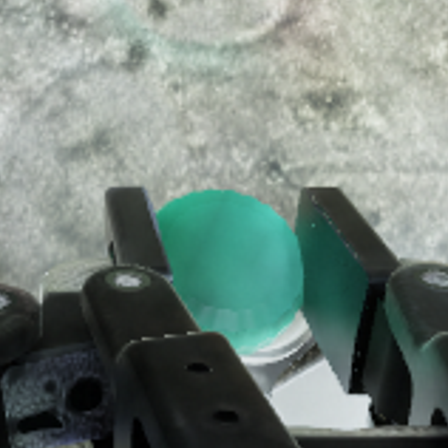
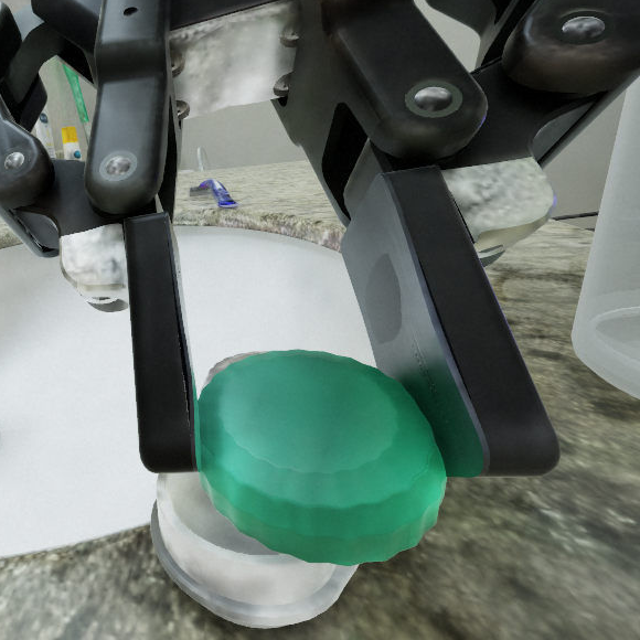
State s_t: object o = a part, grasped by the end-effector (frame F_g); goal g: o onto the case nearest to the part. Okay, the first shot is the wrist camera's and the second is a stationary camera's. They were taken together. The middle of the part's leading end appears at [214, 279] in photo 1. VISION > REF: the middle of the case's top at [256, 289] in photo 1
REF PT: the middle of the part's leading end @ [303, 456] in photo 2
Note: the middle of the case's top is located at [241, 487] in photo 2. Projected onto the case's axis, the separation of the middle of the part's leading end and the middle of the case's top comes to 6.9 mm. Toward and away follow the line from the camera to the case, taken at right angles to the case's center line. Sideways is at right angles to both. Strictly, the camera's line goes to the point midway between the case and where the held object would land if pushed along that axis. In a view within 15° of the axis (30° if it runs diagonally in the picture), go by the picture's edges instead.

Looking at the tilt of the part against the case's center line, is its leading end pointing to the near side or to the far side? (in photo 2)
Far side
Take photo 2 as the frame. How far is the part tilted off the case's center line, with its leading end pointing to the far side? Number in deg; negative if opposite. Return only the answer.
12
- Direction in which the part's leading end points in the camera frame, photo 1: [-0.04, 0.48, 0.88]
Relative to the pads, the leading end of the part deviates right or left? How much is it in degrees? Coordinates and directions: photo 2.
Right, 1°
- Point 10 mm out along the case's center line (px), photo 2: [240, 434]
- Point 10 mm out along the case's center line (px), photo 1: [264, 276]
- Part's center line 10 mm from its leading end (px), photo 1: [225, 255]
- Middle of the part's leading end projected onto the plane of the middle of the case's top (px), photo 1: [210, 287]
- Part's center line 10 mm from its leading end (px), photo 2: [300, 407]
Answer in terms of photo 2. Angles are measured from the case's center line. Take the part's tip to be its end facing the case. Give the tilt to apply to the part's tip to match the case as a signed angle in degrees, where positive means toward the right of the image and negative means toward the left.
-4°
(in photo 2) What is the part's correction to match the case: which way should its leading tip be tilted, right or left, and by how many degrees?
Left, 4 degrees
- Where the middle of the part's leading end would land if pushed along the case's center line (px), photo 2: [302, 493]
